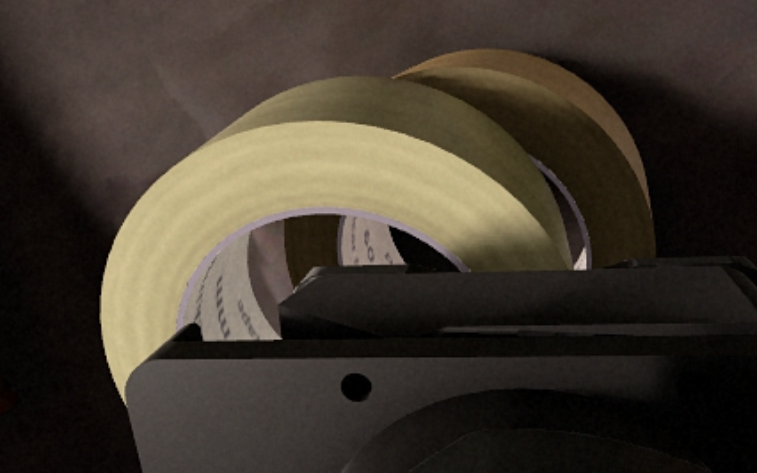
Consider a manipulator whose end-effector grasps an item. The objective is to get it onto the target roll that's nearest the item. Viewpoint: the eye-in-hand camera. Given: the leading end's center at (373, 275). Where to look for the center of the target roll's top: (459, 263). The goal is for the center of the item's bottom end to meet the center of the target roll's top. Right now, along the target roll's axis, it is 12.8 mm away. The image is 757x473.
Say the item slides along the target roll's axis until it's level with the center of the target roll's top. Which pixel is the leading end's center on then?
(385, 259)

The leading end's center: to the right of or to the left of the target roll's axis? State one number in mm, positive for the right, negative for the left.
-23

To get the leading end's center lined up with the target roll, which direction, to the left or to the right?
right

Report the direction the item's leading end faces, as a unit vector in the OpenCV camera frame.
[0.08, -0.46, 0.89]

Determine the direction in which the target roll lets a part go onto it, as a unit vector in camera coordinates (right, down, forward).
[0.23, -0.40, 0.89]

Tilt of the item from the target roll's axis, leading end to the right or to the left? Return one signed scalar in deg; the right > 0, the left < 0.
-8

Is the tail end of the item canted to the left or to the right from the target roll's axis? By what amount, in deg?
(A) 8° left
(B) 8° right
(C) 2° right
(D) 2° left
B

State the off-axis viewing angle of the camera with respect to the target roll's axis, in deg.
24°

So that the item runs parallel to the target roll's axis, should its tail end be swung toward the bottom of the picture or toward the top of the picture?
up

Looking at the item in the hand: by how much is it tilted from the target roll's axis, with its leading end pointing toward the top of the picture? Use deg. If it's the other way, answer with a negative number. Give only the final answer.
+3

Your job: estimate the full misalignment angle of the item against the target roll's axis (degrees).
9°
